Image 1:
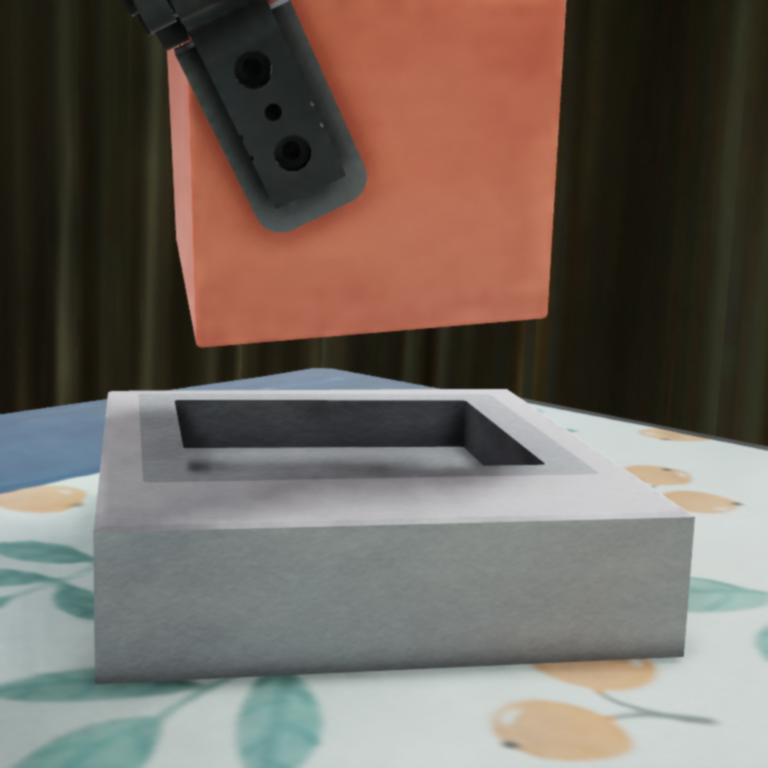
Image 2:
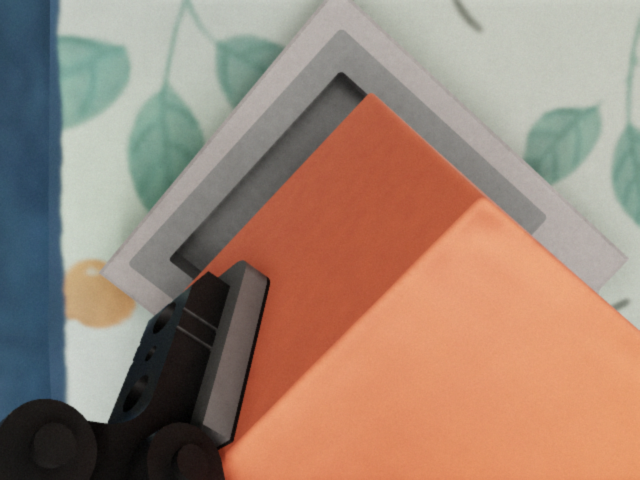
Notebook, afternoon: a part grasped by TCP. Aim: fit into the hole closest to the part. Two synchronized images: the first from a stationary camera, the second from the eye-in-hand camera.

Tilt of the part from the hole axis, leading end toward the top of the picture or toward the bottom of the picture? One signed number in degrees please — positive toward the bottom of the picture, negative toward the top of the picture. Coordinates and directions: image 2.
-12.6
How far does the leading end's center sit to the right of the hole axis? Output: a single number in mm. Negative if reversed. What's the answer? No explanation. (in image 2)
2
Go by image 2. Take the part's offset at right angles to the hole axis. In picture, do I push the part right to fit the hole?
No
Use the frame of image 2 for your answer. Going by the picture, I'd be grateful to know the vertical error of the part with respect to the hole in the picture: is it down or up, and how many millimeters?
Down, 3 mm
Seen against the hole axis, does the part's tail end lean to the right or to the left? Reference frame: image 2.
Right
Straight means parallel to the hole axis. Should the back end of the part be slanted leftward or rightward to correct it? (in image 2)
It should be slanted leftward.
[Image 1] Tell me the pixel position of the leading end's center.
(346, 277)
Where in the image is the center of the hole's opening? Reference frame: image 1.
(343, 429)
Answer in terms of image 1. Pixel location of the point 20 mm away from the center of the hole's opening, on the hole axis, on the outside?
(345, 344)
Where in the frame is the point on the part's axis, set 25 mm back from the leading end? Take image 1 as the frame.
(344, 167)
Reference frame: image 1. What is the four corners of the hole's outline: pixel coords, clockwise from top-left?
(174, 400), (463, 398), (546, 464), (184, 470)
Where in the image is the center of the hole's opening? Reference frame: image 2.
(339, 240)
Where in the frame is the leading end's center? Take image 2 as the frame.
(360, 281)
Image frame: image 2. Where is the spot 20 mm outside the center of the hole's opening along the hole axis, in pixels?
(346, 255)
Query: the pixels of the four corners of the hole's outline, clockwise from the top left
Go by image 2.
(334, 64), (508, 221), (345, 399), (169, 260)
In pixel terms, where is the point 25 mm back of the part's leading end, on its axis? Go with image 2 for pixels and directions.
(386, 335)
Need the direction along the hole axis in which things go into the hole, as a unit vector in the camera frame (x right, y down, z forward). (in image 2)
[-0.05, -0.21, 0.98]
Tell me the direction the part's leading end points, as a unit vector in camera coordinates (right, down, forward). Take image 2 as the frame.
[-0.17, -0.41, 0.90]
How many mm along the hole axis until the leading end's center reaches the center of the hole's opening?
36 mm
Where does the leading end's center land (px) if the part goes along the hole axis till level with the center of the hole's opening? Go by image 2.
(347, 249)
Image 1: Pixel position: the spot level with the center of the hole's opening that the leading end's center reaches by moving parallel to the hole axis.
(342, 432)
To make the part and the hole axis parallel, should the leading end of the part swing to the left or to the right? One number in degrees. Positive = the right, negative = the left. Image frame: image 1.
-2.7
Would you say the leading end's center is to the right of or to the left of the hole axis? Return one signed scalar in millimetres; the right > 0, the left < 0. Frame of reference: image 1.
0
